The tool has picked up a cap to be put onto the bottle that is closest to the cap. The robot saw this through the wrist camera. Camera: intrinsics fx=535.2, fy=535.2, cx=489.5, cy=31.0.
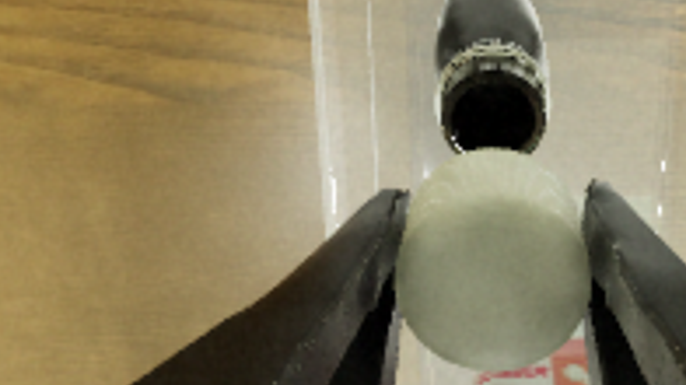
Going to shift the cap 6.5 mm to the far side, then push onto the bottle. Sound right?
Not yet. That move goes the wrong way. Shift the cap 6.5 mm to the near side. Then guide it straight on.
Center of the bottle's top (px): (493, 121)
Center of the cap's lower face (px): (493, 229)
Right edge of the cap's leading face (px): (579, 228)
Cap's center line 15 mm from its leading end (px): (492, 286)
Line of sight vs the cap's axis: 31°
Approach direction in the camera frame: [0.00, -0.21, 0.98]
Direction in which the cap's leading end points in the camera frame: [0.01, -0.19, 0.98]
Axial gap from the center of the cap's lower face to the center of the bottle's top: 33.0 mm
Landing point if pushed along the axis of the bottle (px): (491, 147)
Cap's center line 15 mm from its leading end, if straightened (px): (494, 288)
